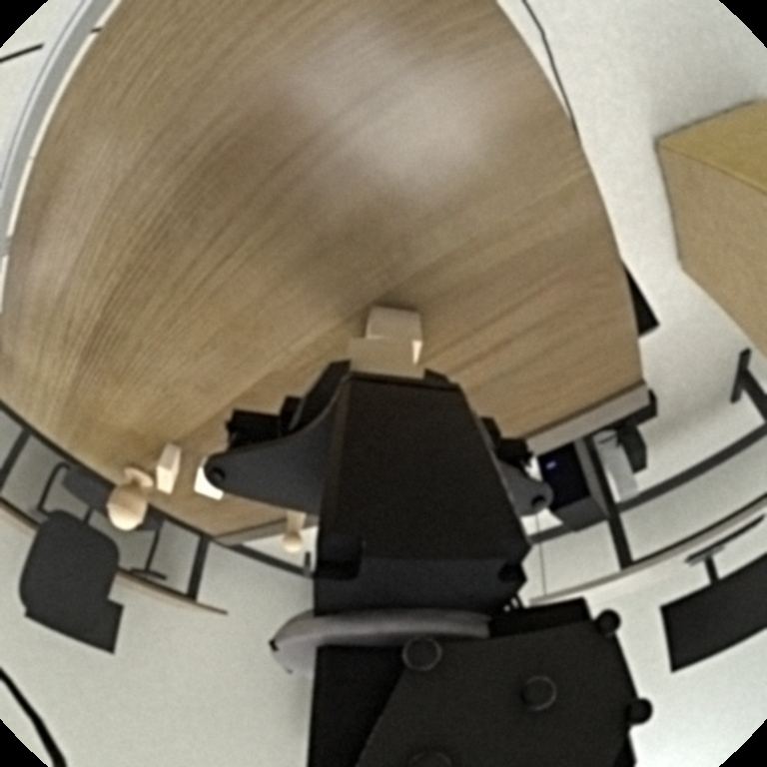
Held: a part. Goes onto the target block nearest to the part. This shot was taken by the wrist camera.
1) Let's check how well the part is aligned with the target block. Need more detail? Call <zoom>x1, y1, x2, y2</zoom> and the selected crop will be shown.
<zoom>260, 260, 440, 440</zoom>
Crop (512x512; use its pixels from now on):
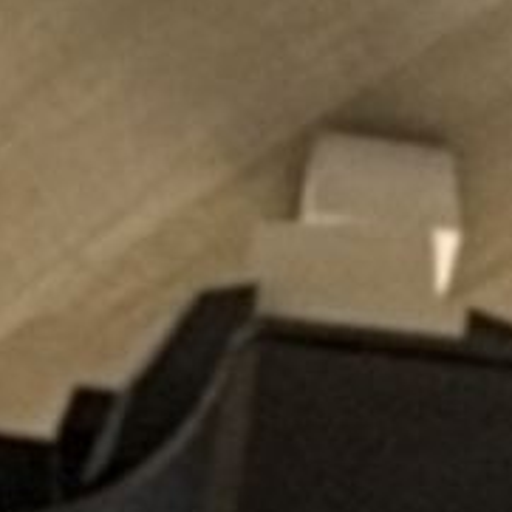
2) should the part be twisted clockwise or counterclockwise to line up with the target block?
clockwise
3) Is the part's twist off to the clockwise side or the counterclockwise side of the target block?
counterclockwise
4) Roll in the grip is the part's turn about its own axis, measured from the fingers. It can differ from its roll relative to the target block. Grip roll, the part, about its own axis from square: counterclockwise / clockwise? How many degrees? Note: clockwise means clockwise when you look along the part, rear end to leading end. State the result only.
10 degrees counterclockwise
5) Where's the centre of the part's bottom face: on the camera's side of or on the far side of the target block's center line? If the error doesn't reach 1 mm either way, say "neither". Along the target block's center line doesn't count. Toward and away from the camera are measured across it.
Camera's side
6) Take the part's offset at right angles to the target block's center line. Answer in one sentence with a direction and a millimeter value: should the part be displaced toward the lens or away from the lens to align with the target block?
It should be displaced 17 mm away from the lens.
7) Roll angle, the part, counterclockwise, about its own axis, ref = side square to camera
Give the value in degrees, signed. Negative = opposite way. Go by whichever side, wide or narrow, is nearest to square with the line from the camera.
4
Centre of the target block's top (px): [372, 279]
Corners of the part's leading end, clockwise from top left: [253, 221], [434, 218], [432, 349], [270, 351]
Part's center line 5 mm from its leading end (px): [347, 309]
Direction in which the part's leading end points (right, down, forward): [0.02, -0.69, 0.72]
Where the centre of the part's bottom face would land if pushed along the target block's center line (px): [349, 208]
